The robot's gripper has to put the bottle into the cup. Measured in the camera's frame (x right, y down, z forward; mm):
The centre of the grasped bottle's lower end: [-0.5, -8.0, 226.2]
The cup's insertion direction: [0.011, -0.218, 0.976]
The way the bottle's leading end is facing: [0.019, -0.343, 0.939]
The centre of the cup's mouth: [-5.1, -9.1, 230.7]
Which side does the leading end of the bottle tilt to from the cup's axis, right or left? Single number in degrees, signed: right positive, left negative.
0
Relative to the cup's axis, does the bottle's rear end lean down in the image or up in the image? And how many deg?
7° down
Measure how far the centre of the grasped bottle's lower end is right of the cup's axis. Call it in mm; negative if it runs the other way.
+4.6
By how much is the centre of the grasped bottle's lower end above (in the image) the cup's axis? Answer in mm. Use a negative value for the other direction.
-0.1
